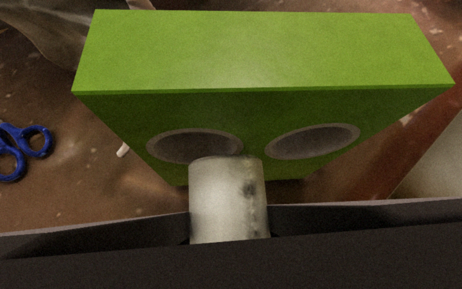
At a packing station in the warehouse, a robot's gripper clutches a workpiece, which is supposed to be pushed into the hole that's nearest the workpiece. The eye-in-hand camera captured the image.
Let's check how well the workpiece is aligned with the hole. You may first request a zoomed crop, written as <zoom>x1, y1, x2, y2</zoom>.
<zoom>90, 59, 320, 289</zoom>
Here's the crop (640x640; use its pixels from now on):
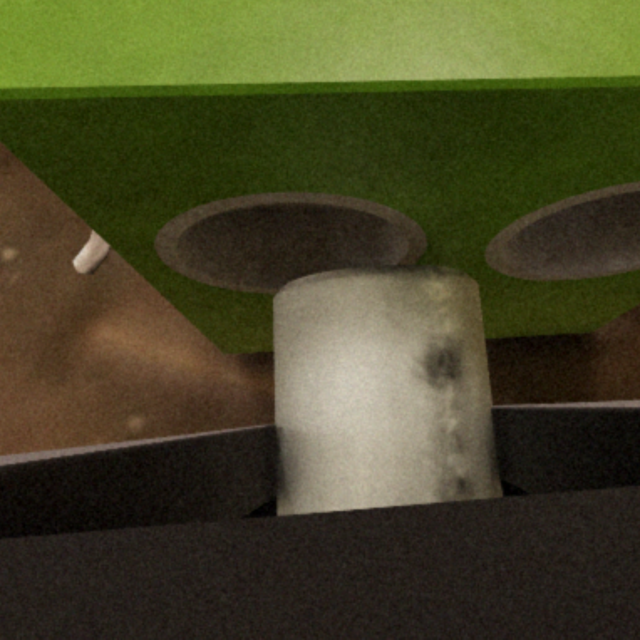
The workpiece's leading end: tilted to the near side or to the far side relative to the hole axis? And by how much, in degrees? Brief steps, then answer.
If it were straight, the workpiece would be seen about 72° from end-on
It's seen about 79° from end-on
Its back end leans 79 - 72 = 7° to the far side, so its leading end points to the near side
So: near side, 7 degrees
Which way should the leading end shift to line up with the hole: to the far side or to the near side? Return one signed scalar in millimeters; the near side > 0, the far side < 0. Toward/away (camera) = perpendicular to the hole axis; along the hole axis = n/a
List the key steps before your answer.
Leading end at (375, 285), hole at (296, 254)
Gap along the axis ≈ 3.1 mm
Pushed straight in, it lands at (374, 268)
Its miss has a component of 17.6 px to the far side
Scale that way ≈ 2.2 px/mm
Offset = 17.6 / 2.2 = 8.0 mm
So: 8.0
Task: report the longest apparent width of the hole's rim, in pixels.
231 px
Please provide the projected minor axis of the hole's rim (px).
87 px
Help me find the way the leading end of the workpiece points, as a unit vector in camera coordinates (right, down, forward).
[-0.07, -0.96, 0.26]
